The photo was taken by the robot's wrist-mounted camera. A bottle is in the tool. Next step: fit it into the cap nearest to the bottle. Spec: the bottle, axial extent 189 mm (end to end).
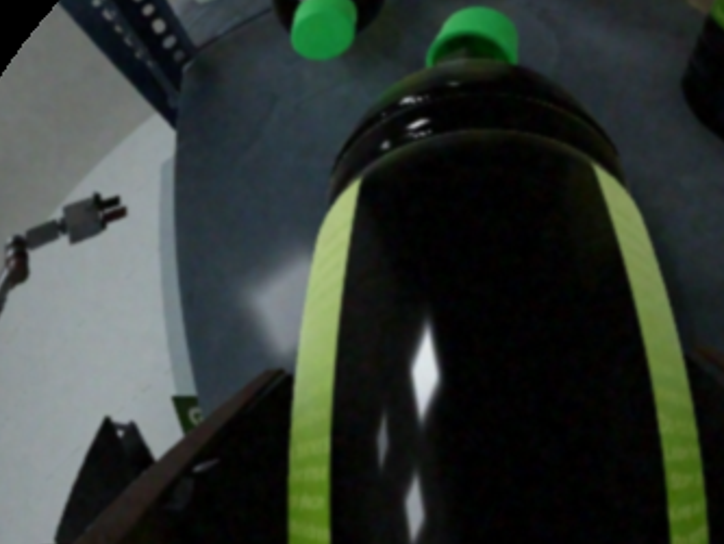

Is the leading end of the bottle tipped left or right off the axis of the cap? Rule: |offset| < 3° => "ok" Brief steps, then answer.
Leading end at (467, 78)
50 mm back along its center line: (475, 170)
If it were straight, that would be at (439, 181)
The difference has a component of 31.3 px right
At about 4.03 px/mm, that's 31.3 / 4.03 = 7.8 mm
Its back end leans asin(7.8 / 50) = 9° that way, so its leading end points left
Answer: left
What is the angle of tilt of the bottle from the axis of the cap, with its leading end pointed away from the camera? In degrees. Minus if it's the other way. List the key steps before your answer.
Leading end at (467, 78)
50 mm back along its center line: (475, 170)
If it were straight, that would be at (439, 181)
The difference has a component of 16.6 px towards the camera
At about 2.6 px/mm, that's 16.6 / 2.6 = 6.4 mm
Its back end leans asin(6.4 / 50) = 7° that way, so its leading end points away from the camera
Answer: 7
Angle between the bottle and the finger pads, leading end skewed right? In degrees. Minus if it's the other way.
0
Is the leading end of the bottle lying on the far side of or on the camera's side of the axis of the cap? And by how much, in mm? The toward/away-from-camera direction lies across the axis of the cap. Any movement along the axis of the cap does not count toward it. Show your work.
Leading end at (467, 78), cap at (470, 66)
Gap along the axis ≈ 6.2 mm
Pushed straight in, it lands at (470, 69)
Its miss has a component of 3.5 px away from the camera
Scale that way ≈ 2.29 px/mm
Offset = 3.5 / 2.29 = 1.5 mm
Answer: 1.5 mm to the far side
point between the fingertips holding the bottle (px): (493, 427)
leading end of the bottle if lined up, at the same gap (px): (468, 75)
